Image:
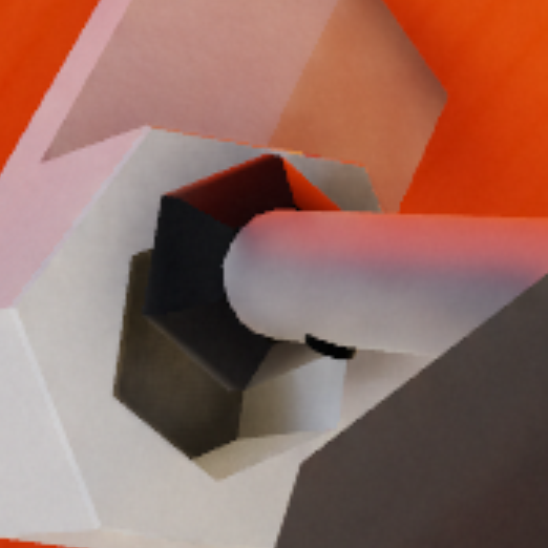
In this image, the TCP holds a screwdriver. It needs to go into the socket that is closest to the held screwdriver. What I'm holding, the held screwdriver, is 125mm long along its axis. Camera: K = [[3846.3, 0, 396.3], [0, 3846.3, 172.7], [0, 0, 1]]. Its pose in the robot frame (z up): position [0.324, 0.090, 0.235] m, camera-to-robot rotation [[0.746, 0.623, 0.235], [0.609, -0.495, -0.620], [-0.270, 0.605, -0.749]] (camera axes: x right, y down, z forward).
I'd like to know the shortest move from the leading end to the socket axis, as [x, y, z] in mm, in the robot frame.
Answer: [3.0, -1.7, 2.8]

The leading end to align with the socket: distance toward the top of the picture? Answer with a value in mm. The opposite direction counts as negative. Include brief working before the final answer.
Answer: Leading end at [242, 271], socket at [235, 342]
Gap along the axis ≈ 2.5 mm
Pushed straight in, it lands at [229, 274]
Its miss has a component of 67.9 px toward the top of the picture
Scale that way ≈ 15.3 px/mm
Offset = 67.9 / 15.3 = 4.4 mm
So: -4.4

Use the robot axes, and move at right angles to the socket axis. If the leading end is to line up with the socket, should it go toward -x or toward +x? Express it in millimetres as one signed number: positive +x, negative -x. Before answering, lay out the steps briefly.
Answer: Move toward the bottom of the picture ≈ 4.4 mm, along [0.76, -0.34, 0.56]
Move away from the viewer ≈ -0.6 mm, along [0.65, 0.40, -0.64]
x: 4.4 × 0.76 + -0.6 × 0.65 = 3.0 mm
So: +3.0

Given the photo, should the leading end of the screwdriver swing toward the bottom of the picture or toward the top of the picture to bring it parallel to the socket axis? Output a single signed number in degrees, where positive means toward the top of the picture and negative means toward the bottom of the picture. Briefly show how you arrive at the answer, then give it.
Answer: Leading end at [242, 271]
30 mm back along its center line: [437, 285]
If it were straight, that would be at [419, 230]
The difference has a component of 57.5 px toward the bottom of the picture
At about 17.35 px/mm, that's 57.5 / 17.35 = 3.3 mm
Its rear end leans asin(3.3 / 30) = 6° that way, so its leading end points toward the top of the picture
So: -6

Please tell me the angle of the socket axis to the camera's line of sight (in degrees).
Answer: 20

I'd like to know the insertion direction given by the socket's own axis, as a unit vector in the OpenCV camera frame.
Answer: [-0.38, 0.10, 0.92]

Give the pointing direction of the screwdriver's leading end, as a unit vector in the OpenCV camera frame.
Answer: [-0.41, 0.00, 0.91]

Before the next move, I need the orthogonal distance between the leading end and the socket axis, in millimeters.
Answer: 4.5
